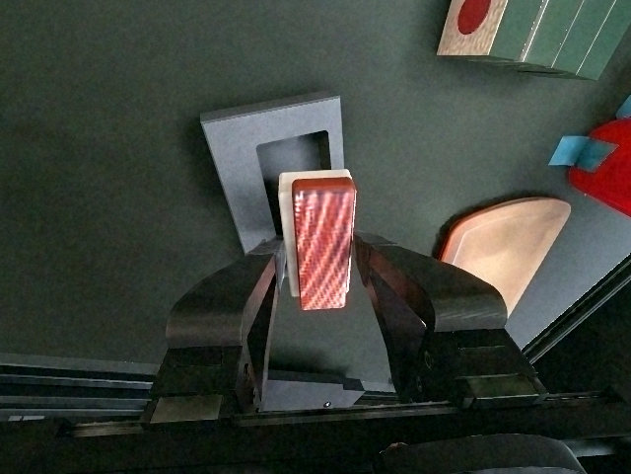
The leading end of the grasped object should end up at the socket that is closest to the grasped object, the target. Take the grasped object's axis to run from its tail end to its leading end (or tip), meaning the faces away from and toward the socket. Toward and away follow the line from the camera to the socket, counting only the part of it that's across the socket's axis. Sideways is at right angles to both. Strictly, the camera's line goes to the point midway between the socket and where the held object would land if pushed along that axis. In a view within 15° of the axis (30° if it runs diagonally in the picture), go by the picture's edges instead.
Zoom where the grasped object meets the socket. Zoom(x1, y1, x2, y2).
zoom(140, 60, 420, 340)
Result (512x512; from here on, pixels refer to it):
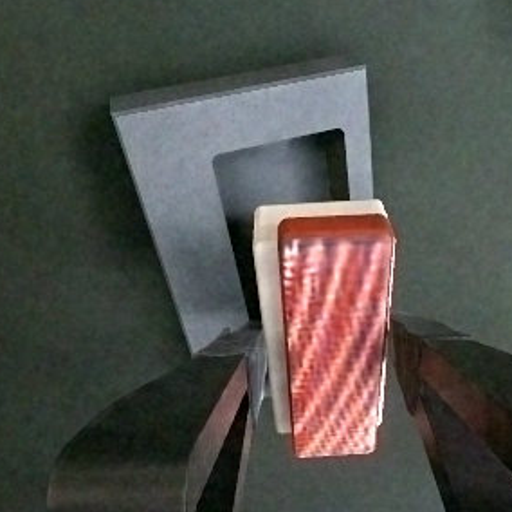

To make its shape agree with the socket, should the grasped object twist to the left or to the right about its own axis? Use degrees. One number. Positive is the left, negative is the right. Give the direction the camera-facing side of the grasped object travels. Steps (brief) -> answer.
Across its leading end, its midline runs from (266, 308) to (376, 301)
Matched to the socket, that would run from (266, 312) to (376, 298)
So it's rolled about 4° to the right
Answer: +4

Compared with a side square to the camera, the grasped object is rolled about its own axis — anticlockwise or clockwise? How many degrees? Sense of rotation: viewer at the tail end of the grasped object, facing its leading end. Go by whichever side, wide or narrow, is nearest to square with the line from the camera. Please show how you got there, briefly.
Across its leading end, its midline runs from (266, 308) to (376, 301)
Square to the camera, that would run from (266, 312) to (376, 298)
So it's rolled about 4° clockwise
Answer: 4° clockwise

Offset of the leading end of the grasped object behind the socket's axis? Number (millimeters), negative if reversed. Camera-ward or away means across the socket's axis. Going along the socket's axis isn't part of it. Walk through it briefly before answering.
Leading end at (321, 305), socket at (298, 261)
Gap along the axis ≈ 8.4 mm
Pushed straight in, it lands at (312, 292)
Its miss has a component of 33.6 px away from the viewer
Scale that way ≈ 2.71 px/mm
Offset = 33.6 / 2.71 = 12.4 mm
Answer: +12.4

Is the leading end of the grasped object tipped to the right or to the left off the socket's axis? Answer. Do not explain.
Right

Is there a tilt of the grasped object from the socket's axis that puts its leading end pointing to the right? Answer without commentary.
Yes
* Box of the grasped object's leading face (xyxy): [254, 196, 382, 387]
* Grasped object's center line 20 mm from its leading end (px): (327, 348)
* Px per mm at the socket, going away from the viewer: 2.8
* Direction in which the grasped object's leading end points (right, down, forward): [-0.07, -0.63, 0.77]
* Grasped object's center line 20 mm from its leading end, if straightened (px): (345, 340)
